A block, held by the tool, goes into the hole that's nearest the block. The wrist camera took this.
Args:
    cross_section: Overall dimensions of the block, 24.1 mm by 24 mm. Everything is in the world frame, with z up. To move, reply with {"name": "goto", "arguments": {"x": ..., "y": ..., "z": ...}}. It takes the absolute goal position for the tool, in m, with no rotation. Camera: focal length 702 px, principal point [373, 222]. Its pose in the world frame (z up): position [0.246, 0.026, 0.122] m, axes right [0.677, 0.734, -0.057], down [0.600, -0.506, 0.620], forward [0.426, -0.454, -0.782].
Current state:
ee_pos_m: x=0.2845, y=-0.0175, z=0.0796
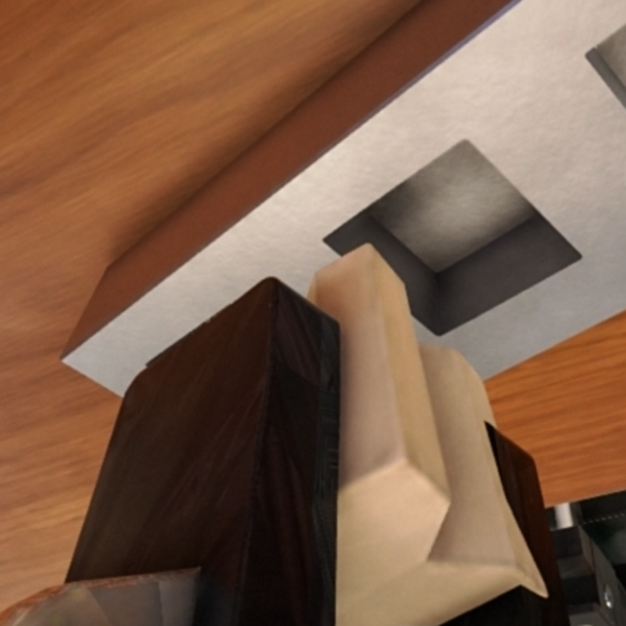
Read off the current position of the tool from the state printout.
x=0.2845, y=-0.0175, z=0.0796
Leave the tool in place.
{"name": "goto", "arguments": {"x": 0.2845, "y": -0.0175, "z": 0.0796}}
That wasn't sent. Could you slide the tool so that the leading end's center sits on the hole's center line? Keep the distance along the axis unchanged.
{"name": "goto", "arguments": {"x": 0.2979, "y": -0.0113, "z": 0.0796}}
